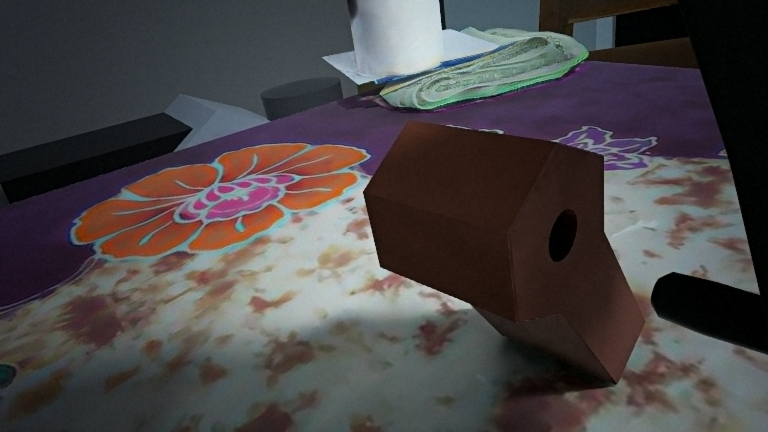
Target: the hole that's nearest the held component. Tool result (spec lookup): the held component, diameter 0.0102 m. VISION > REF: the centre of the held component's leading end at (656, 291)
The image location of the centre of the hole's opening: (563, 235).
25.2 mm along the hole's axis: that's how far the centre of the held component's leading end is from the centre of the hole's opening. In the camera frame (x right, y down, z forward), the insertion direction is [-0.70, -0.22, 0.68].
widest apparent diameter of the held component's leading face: 43 px
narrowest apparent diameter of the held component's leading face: 13 px
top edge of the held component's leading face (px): (663, 270)
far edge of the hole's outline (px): (574, 239)
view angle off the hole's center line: 64°
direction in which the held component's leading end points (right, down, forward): [-0.71, -0.23, 0.66]
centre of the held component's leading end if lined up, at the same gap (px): (674, 265)
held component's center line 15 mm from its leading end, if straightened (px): (741, 317)
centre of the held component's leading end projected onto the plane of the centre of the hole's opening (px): (544, 257)
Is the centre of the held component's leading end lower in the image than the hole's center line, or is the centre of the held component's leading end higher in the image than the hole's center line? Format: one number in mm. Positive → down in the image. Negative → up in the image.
6
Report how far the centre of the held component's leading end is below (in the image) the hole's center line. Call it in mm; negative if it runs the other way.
6
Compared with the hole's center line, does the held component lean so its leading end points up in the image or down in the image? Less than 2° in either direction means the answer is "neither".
neither
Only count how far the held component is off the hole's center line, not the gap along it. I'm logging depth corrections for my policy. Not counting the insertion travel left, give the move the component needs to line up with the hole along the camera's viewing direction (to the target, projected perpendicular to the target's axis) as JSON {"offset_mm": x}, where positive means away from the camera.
{"offset_mm": 6}
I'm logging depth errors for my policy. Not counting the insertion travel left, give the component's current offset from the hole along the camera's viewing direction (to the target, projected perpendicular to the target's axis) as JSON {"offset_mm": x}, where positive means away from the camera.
{"offset_mm": -6}
